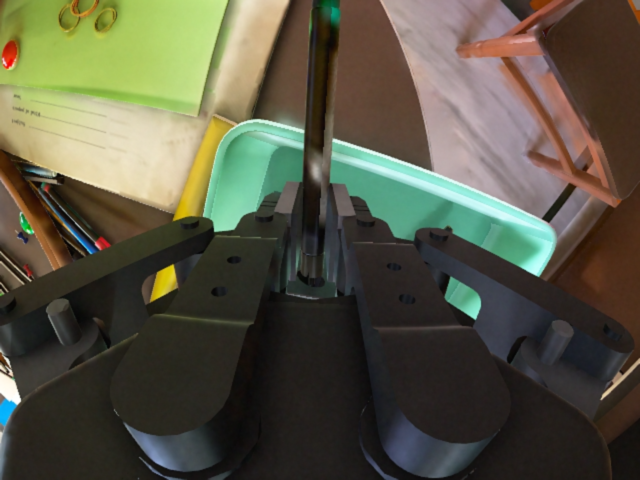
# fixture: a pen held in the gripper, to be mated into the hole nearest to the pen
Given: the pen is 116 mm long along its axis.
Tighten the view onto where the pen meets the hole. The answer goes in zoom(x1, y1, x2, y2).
zoom(240, 200, 360, 320)
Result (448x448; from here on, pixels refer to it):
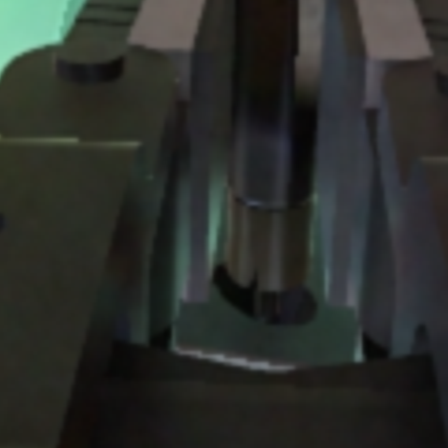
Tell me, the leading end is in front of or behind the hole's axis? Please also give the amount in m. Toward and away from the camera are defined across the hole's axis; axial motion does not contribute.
0.007 m in front
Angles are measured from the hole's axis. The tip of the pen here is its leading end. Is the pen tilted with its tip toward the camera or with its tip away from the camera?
It's tilted 5° with its tip away from the camera.
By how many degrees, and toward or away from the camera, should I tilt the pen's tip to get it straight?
5 degrees, toward the camera.
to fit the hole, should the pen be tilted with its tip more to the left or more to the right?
left
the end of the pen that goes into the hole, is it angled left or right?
right
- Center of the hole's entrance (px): (265, 292)
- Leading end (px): (266, 320)
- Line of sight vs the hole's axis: 58°
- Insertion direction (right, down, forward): [-0.32, 0.85, 0.42]
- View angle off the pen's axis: 53°
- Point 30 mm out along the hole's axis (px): (348, 76)
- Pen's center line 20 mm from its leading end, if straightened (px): (322, 176)
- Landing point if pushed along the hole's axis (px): (264, 325)
